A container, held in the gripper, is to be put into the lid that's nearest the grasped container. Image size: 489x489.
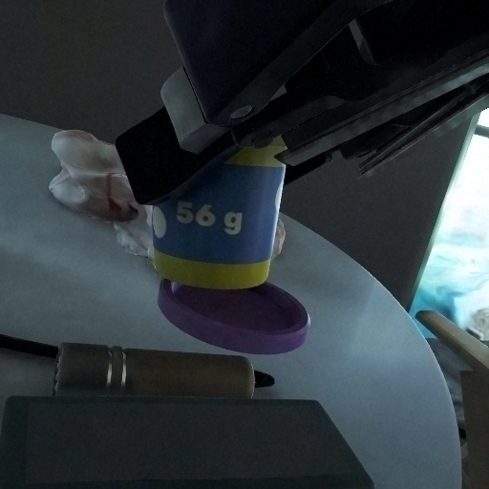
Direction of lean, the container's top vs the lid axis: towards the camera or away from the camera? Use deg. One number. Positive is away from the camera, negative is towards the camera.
4.9
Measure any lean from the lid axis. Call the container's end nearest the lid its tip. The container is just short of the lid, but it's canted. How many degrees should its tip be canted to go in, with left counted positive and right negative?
+8.8°
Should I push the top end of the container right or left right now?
Right
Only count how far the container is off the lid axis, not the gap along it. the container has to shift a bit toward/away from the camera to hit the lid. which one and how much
toward, 3.4 mm
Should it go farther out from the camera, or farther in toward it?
Farther in toward the camera, 3.4 mm.
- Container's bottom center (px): [211, 273]
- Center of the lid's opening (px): [237, 297]
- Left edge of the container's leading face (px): [154, 267]
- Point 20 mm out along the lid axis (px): [252, 241]
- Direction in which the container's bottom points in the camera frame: [-0.10, 0.98, 0.20]
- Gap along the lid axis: 4.8 mm
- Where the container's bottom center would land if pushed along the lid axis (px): [208, 286]
